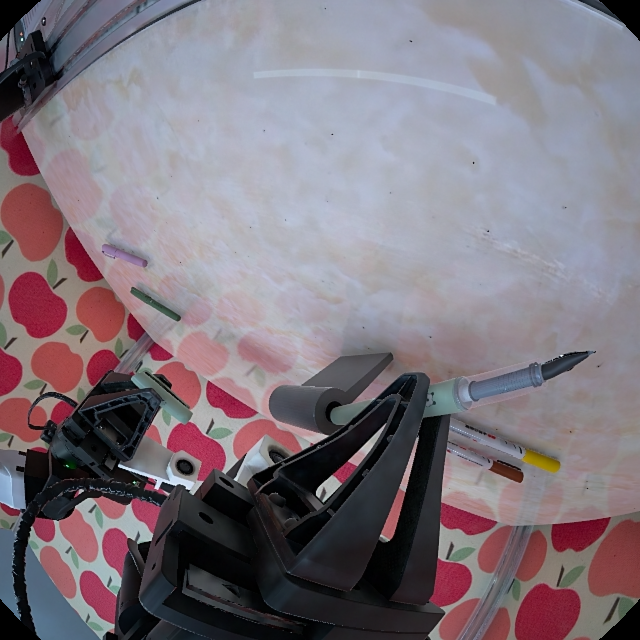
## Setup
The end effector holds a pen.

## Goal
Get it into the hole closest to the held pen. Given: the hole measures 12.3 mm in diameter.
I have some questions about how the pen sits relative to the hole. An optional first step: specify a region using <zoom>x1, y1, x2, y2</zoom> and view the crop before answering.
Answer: <zoom>280, 370, 380, 470</zoom>
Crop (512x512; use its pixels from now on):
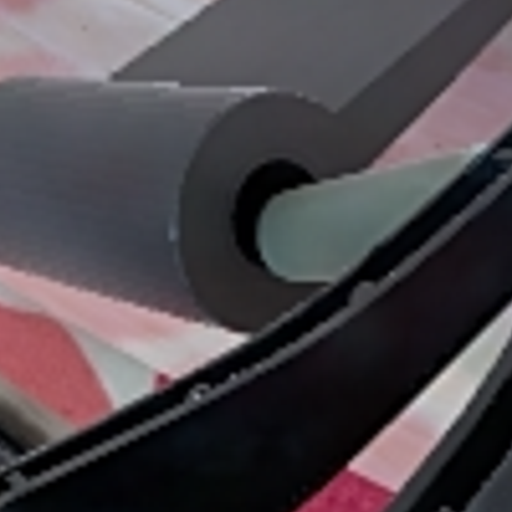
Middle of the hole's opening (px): [277, 215]
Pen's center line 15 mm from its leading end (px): [372, 225]
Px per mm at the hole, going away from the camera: 7.2
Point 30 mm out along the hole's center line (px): [482, 244]
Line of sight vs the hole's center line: 39.7°
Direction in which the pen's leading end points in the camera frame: [-0.49, 0.34, 0.80]
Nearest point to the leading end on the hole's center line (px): [293, 217]
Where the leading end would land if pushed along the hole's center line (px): [274, 234]
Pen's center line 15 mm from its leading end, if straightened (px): [387, 252]
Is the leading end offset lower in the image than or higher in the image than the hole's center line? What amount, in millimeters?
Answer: Lower, 2.1 mm
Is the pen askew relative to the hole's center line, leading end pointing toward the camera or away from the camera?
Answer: Away
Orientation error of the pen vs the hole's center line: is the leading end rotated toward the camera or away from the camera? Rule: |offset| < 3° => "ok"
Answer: Away
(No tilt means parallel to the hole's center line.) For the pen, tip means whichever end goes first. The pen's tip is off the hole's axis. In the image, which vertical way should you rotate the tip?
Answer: Up
